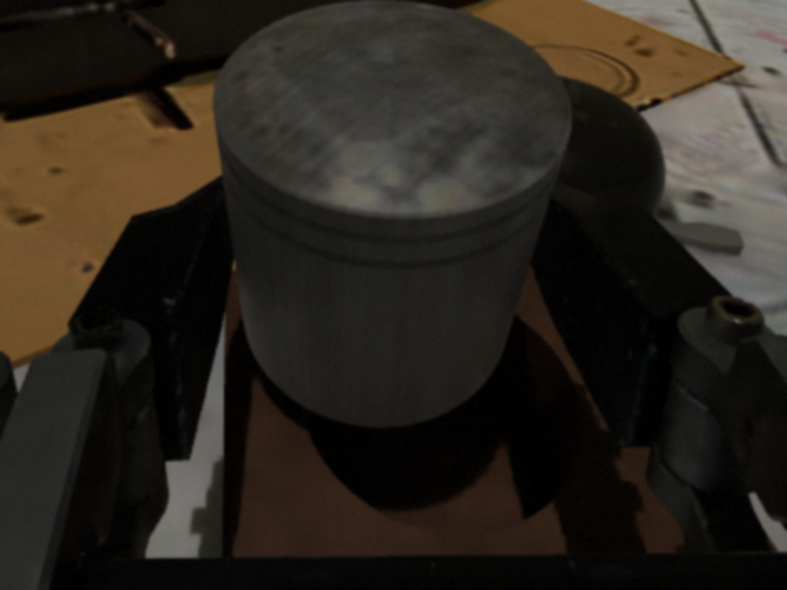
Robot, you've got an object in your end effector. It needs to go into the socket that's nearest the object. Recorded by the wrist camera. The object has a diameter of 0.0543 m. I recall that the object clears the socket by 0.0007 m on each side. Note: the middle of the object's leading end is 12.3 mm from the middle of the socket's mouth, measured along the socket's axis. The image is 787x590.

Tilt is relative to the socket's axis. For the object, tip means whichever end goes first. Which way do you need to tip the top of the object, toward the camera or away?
away
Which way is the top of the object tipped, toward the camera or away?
toward
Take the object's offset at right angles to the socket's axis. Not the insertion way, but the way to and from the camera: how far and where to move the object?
10 mm closer to the camera
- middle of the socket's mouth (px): (439, 388)
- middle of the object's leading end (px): (374, 297)
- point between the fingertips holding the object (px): (374, 176)
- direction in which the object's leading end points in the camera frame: [-0.01, 0.77, 0.64]
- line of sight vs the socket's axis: 38°
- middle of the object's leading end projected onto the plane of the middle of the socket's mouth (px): (371, 338)
